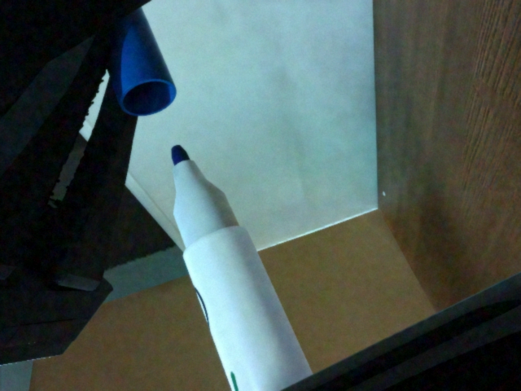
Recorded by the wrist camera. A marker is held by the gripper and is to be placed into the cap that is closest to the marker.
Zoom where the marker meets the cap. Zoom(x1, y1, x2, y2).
zoom(50, 40, 280, 270)
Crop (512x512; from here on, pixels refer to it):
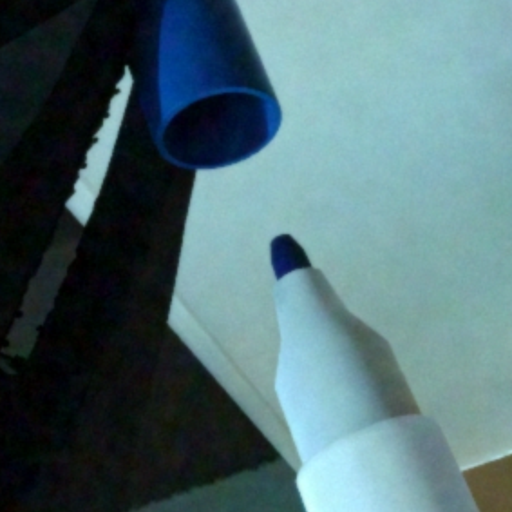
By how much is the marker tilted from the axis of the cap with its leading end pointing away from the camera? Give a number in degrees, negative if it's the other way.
4
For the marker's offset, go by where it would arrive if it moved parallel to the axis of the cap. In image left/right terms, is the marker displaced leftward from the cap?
No
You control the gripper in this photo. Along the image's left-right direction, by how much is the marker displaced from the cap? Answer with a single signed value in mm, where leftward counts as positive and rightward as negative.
-2.0 mm
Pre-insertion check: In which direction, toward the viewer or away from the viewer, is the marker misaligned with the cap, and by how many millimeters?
Toward the viewer, 1.8 mm
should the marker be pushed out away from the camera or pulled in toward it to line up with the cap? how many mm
pushed out away from the camera, 1.8 mm
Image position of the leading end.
(279, 236)
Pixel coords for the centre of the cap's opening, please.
(220, 130)
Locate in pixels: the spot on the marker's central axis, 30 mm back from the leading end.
(377, 474)
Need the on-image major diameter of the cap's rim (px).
115 px
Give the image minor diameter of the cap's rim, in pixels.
68 px
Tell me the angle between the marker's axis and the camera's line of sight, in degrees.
57°
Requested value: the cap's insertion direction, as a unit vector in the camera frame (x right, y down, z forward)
[-0.39, -0.87, 0.31]
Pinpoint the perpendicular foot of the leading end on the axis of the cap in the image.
(265, 249)
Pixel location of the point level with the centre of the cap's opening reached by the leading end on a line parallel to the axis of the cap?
(232, 116)
